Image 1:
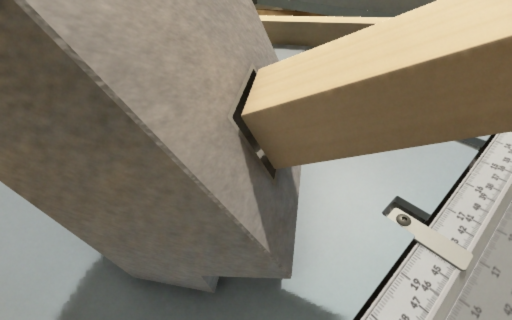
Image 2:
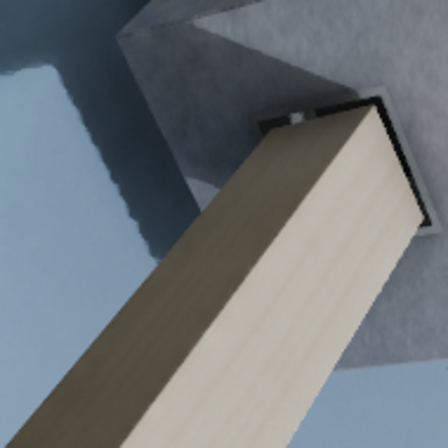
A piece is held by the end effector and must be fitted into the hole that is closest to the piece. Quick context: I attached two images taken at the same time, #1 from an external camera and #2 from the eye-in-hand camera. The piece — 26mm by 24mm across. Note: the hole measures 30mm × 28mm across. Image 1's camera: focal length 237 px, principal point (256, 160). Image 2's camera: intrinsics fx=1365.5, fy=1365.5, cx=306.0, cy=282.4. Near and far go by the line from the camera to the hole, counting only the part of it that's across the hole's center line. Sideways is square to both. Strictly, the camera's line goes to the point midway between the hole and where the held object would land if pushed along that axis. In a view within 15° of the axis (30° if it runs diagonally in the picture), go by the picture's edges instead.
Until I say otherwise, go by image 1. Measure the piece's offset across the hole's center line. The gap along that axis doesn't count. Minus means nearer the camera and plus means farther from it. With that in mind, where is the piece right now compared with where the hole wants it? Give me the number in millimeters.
-1.9 mm

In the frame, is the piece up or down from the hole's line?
It's up from the line in the frame.

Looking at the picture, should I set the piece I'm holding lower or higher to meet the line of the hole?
lower

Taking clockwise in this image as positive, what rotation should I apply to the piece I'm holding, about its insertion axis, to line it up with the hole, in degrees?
+2°

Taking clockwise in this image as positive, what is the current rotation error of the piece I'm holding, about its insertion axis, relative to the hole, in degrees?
-2°

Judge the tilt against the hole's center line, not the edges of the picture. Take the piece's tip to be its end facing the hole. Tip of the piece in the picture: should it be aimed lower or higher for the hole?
lower

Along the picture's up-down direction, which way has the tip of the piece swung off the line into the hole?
Upward

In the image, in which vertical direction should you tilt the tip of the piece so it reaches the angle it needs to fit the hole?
Down
